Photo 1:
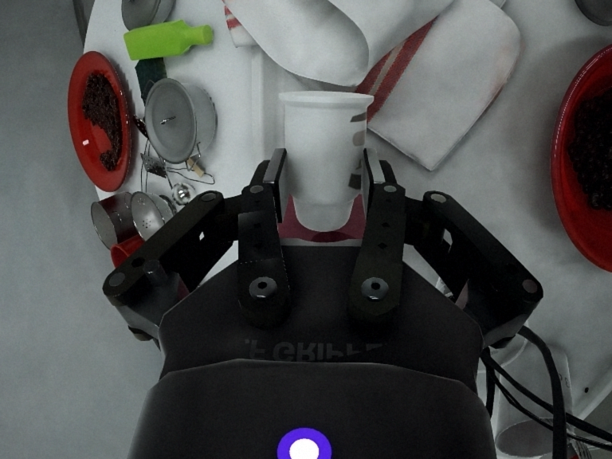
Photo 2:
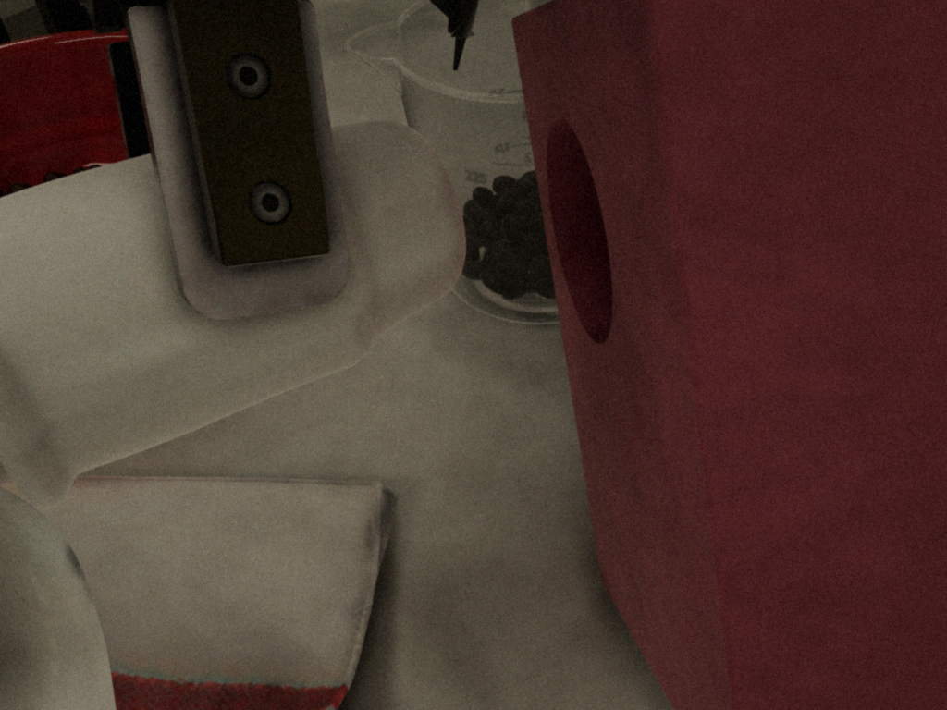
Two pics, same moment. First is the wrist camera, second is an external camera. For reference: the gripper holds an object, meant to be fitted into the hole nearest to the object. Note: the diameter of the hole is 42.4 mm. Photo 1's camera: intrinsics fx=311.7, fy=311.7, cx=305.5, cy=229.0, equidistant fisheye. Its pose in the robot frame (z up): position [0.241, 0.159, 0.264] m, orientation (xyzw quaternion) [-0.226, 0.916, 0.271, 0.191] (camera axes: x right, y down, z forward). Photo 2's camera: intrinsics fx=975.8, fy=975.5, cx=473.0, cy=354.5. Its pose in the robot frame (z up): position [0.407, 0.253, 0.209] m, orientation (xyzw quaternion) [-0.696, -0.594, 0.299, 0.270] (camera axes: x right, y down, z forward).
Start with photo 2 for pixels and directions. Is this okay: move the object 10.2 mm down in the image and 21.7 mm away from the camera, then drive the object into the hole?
Not yet. Tilt the object's back end 8 degrees up in the image and 12 degrees away from the camera, pivoting on its leading end. Then make that move, and slide it straight in.
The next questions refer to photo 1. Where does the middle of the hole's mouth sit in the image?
[341, 250]
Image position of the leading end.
[322, 223]
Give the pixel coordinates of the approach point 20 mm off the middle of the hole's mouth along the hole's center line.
[351, 226]
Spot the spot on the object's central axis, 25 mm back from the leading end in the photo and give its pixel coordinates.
[323, 181]
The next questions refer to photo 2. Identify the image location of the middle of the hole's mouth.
[577, 232]
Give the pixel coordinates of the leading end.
[439, 199]
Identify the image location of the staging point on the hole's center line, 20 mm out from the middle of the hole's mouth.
[472, 254]
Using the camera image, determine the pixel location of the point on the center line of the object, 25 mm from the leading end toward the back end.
[292, 250]
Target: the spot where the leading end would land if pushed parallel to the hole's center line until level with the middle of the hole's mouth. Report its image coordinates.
[594, 168]
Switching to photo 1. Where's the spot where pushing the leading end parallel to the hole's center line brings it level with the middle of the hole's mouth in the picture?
[311, 257]
